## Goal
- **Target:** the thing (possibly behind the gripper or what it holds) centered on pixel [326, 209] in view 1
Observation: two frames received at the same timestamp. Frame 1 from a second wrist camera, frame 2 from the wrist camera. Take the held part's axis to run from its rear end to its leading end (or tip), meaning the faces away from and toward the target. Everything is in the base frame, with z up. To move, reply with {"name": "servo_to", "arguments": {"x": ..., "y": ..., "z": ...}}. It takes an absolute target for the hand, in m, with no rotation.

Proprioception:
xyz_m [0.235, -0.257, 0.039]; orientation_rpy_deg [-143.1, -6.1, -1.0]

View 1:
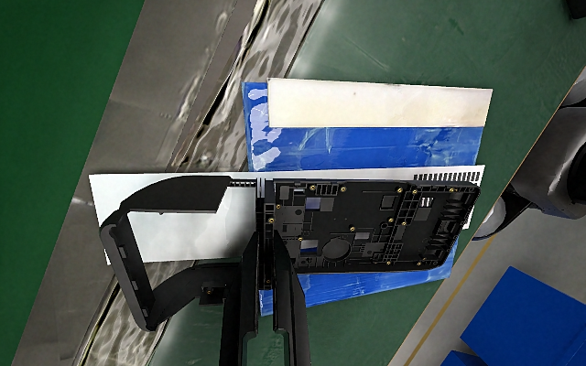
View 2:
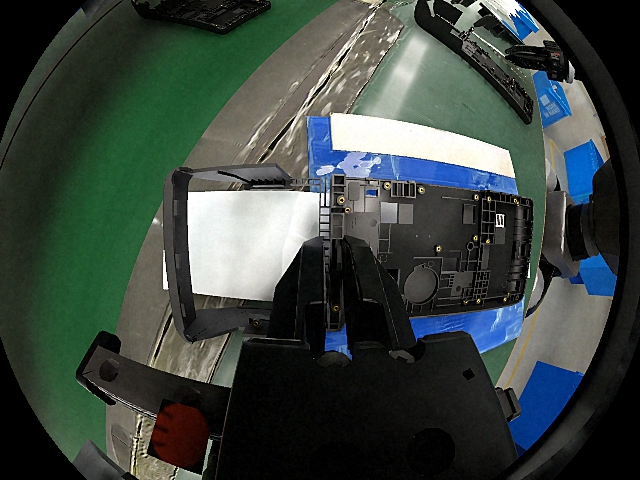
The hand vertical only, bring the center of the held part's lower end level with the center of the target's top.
{"name": "servo_to", "arguments": {"x": 0.235, "y": -0.257, "z": 0.020}}
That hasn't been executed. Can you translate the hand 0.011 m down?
{"name": "servo_to", "arguments": {"x": 0.235, "y": -0.257, "z": 0.028}}
